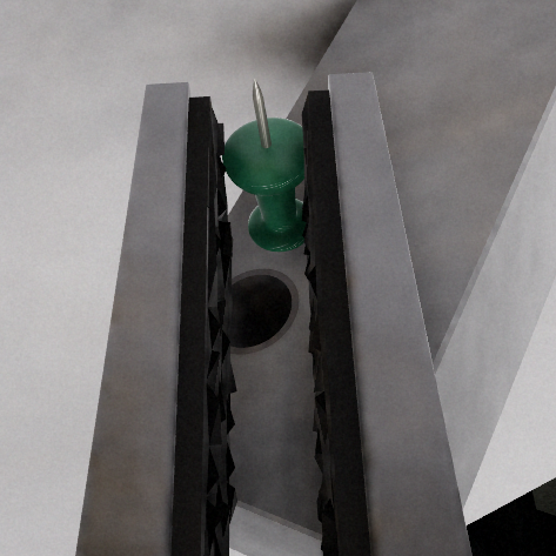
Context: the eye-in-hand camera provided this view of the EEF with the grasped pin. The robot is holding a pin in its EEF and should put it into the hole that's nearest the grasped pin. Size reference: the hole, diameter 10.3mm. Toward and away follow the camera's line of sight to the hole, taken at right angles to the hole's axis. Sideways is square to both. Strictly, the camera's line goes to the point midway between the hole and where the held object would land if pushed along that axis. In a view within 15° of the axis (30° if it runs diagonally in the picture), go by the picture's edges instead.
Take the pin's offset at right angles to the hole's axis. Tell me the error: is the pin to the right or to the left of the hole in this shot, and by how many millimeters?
To the right, 8 millimeters

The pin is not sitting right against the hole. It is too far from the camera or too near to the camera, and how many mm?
Too near to the camera, by 5 mm.

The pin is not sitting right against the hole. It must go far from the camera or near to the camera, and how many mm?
Far from the camera, by 5 mm.

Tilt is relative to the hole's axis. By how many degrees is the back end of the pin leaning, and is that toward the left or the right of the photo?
11°, toward the right.

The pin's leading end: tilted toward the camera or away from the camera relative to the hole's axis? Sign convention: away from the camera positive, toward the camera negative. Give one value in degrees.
9

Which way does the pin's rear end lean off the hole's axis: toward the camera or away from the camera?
Toward
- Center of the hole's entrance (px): (251, 310)
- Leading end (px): (281, 226)
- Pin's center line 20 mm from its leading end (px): (256, 94)
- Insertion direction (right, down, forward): [0.39, 0.63, 0.67]
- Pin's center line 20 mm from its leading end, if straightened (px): (206, 95)
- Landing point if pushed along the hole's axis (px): (325, 302)
